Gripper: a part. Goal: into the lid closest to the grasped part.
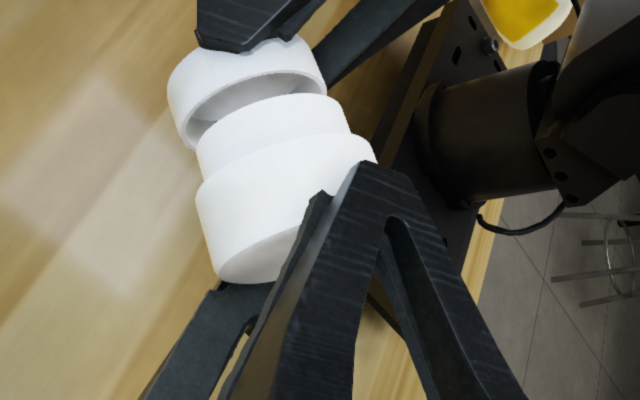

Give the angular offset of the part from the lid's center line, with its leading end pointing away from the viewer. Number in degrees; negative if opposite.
-1
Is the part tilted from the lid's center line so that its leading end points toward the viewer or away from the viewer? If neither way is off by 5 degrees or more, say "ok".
ok
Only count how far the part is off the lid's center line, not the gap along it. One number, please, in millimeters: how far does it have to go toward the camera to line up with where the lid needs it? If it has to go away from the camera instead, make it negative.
-15 mm
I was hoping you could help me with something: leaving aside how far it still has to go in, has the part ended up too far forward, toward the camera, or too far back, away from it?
forward
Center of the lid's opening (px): (255, 116)
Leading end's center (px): (270, 135)
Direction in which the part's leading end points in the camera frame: [-0.31, -0.90, 0.31]
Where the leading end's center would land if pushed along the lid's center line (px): (249, 80)
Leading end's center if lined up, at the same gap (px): (274, 166)
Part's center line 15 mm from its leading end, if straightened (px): (297, 204)
